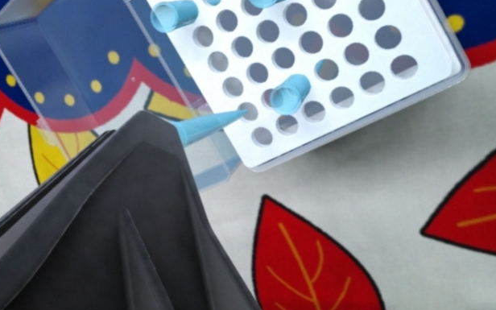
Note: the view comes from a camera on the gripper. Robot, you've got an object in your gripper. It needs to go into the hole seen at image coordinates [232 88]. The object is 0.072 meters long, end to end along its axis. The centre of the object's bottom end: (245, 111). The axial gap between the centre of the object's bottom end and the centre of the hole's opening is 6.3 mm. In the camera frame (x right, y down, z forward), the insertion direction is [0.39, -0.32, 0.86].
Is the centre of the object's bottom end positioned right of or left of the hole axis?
Right
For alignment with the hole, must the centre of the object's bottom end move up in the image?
Yes
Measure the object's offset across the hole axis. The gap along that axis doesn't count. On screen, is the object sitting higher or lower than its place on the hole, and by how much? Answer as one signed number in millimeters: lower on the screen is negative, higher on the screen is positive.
-6.1 mm
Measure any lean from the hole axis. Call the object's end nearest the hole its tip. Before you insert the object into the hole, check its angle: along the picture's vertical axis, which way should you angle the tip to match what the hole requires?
Up
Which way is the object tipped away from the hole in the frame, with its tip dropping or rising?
dropping
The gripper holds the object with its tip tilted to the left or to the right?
The tip is tilted to the right.
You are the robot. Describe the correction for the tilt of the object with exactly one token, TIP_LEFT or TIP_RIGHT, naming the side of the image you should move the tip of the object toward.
TIP_LEFT
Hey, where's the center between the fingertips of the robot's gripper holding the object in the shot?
(137, 129)
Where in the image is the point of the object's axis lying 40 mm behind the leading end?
(193, 130)
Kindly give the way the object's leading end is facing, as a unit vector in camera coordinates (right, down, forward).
[0.45, -0.18, 0.87]
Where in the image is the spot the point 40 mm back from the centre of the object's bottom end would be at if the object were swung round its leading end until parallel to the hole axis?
(202, 151)
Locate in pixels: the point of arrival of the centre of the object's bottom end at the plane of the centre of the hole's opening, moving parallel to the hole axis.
(251, 106)
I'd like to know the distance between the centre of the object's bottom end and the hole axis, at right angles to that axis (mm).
9.5 mm
